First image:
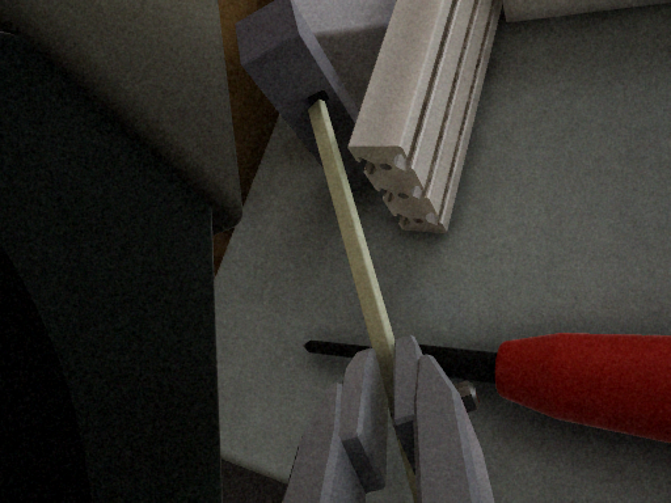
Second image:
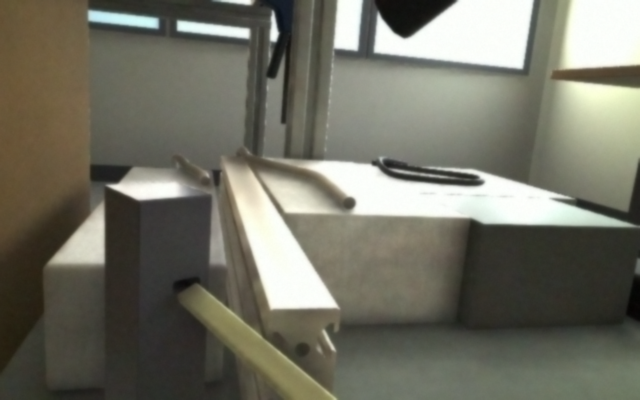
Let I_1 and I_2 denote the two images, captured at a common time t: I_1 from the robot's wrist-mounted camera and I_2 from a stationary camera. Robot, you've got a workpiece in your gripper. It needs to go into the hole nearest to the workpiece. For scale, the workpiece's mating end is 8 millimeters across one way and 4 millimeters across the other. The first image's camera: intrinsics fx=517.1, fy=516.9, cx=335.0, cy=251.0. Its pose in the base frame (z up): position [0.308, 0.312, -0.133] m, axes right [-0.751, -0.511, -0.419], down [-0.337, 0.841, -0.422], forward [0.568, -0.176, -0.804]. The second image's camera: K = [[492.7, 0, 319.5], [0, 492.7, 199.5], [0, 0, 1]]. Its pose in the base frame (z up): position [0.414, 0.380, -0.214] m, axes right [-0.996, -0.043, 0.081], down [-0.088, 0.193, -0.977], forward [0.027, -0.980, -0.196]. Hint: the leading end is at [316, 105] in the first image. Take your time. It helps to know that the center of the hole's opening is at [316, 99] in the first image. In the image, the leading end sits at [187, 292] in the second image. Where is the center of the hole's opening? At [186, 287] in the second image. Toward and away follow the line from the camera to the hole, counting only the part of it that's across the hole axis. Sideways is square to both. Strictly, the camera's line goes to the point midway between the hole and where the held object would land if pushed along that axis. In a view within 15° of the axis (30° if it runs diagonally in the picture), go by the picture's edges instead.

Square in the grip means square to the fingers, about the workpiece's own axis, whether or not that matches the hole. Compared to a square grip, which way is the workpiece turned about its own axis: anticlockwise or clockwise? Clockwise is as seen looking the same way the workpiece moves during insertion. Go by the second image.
anticlockwise
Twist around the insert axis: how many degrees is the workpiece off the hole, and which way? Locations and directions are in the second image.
24°, counterclockwise
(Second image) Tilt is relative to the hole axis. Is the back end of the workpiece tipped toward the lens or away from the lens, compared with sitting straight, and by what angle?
Away from the lens, 4°
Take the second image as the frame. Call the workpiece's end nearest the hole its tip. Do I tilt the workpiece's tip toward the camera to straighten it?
No.
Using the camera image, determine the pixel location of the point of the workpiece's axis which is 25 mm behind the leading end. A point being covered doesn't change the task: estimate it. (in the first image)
[329, 151]
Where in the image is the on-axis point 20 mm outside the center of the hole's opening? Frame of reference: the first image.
[324, 132]
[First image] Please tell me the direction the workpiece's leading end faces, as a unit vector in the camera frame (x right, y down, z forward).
[-0.23, -0.87, 0.44]
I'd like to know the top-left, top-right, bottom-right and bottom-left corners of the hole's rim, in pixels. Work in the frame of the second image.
[172, 281], [200, 275], [199, 292], [172, 299]
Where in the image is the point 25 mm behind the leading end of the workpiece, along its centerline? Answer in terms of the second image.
[228, 327]
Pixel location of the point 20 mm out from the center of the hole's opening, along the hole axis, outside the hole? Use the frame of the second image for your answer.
[218, 307]
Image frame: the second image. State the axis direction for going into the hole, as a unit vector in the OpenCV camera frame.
[-0.69, -0.20, 0.70]
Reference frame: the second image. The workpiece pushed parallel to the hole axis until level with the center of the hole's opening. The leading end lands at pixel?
[184, 289]
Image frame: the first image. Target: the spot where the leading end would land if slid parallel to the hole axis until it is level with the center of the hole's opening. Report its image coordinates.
[315, 101]
